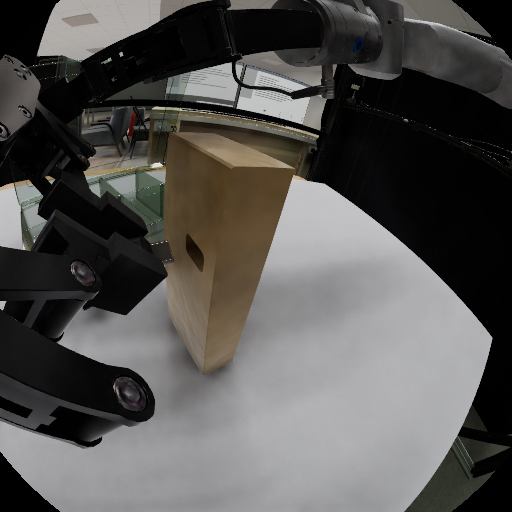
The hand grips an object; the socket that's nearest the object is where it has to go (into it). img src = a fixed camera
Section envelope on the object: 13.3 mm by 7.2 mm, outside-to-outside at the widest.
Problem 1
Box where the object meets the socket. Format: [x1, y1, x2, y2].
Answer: [120, 190, 220, 290]
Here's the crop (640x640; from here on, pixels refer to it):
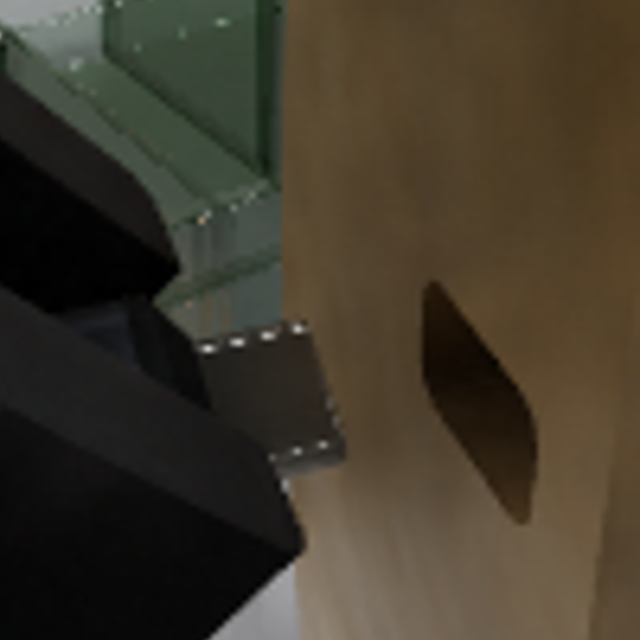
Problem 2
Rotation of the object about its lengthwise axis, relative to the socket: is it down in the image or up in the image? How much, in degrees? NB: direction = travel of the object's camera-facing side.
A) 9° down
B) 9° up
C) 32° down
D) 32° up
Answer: C
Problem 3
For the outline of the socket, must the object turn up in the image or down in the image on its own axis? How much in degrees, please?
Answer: up, 32°
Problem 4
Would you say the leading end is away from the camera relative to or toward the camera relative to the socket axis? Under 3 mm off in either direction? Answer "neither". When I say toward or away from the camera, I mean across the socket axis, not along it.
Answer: neither
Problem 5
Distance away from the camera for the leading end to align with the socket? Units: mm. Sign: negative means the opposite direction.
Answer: -1.4
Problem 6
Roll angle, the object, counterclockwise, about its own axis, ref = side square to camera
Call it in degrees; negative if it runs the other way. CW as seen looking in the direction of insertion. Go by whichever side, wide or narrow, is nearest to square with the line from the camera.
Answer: 19
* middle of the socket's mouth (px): [473, 399]
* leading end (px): [323, 390]
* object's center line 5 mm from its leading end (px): [234, 411]
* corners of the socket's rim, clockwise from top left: [424, 263], [541, 417], [528, 544], [419, 384]
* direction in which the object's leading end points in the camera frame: [0.77, -0.23, 0.59]
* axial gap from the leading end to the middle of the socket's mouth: 7.7 mm
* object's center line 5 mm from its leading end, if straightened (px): [234, 411]
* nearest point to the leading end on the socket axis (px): [341, 432]
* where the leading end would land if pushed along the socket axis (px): [454, 359]
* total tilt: 0°
